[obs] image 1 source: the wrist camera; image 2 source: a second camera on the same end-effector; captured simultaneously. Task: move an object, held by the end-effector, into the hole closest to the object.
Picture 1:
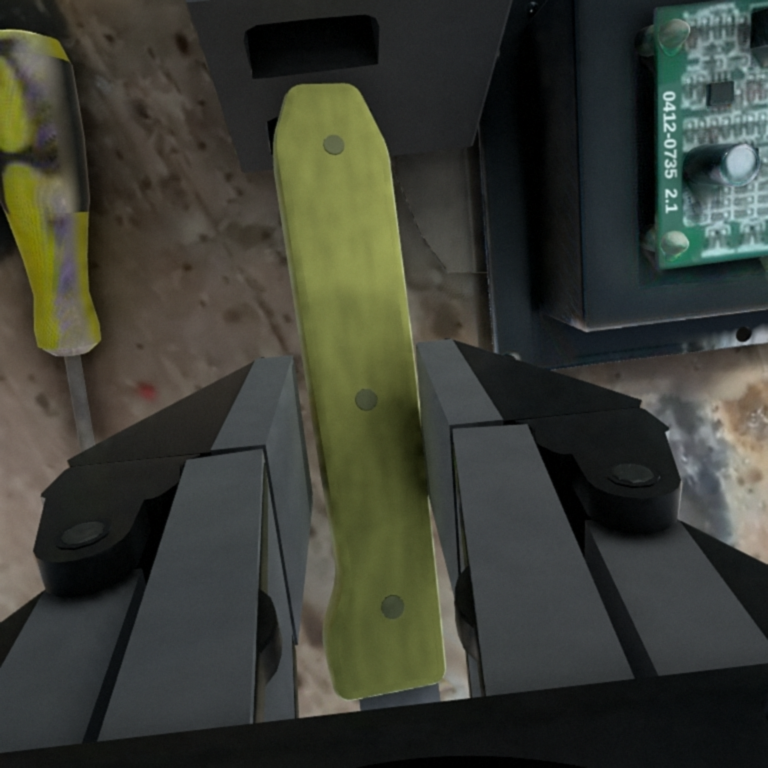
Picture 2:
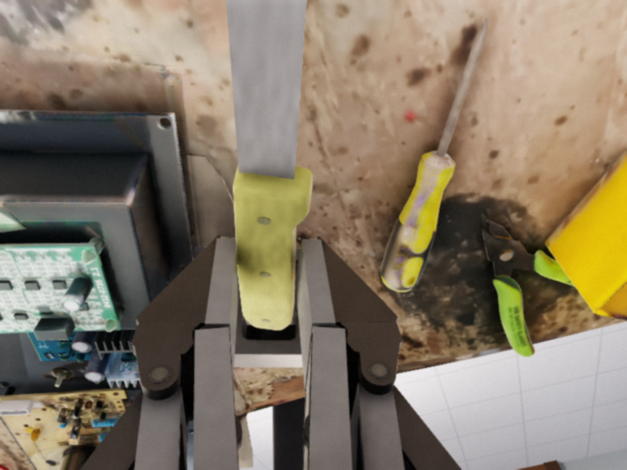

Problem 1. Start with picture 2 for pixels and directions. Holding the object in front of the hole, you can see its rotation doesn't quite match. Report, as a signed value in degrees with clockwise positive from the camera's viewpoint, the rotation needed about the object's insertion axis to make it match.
-7 degrees
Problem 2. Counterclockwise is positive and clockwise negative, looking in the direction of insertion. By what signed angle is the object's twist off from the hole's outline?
-7°
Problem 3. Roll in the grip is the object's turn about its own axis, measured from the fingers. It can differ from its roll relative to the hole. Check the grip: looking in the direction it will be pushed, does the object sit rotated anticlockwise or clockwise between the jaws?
It sits rotated clockwise between the jaws.
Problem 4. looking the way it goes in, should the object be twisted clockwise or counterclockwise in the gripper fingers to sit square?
counterclockwise
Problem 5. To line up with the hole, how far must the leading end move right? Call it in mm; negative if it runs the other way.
0.2
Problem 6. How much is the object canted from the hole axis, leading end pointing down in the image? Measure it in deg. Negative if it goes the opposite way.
7
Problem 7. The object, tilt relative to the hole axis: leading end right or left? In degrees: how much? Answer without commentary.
left, 1°
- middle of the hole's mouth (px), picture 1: (313, 47)
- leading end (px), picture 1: (321, 92)
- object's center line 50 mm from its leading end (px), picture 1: (354, 348)
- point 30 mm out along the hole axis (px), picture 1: (333, 183)
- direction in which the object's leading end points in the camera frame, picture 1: [-0.13, -0.99, 0.11]
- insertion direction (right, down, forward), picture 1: [-0.15, -0.96, 0.23]
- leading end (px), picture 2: (268, 321)
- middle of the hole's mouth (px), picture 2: (269, 325)
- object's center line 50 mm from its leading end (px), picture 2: (268, 273)
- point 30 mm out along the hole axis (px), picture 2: (268, 310)
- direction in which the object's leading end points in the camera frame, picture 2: [-0.08, 0.50, 0.86]
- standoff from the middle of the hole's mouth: 10.7 mm
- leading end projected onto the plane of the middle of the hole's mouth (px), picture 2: (269, 326)
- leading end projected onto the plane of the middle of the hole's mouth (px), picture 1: (314, 46)
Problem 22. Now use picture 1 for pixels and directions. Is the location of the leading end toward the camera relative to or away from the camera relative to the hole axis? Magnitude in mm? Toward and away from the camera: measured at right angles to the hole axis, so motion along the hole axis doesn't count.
toward, 0.2 mm
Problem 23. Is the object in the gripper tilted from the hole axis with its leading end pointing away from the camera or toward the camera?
toward
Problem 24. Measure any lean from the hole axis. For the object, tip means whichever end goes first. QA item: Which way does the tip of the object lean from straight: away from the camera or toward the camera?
The tip leans 7° toward the camera.
